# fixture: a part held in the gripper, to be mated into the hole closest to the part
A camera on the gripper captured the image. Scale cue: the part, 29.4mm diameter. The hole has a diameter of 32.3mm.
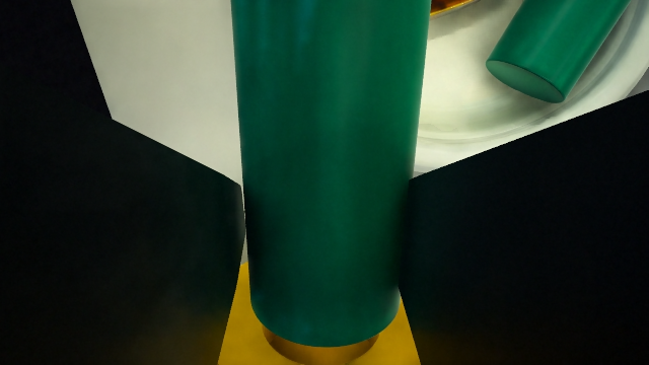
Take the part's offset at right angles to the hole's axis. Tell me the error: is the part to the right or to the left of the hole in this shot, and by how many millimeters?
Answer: To the right, 0.8 millimeters

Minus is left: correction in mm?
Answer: -0.8 mm

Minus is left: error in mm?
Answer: 0.8 mm

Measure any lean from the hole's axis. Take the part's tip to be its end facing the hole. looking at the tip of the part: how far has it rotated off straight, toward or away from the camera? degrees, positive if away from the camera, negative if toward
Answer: -3°

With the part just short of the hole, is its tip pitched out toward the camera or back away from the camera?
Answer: Out toward the camera

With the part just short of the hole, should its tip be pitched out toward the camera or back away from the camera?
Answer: Back away from the camera

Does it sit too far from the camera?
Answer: No.

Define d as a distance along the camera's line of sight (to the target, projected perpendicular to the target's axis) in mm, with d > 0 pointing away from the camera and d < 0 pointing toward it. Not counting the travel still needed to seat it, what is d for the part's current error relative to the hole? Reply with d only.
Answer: -20.9

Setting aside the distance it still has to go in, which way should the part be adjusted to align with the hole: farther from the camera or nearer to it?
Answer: Farther
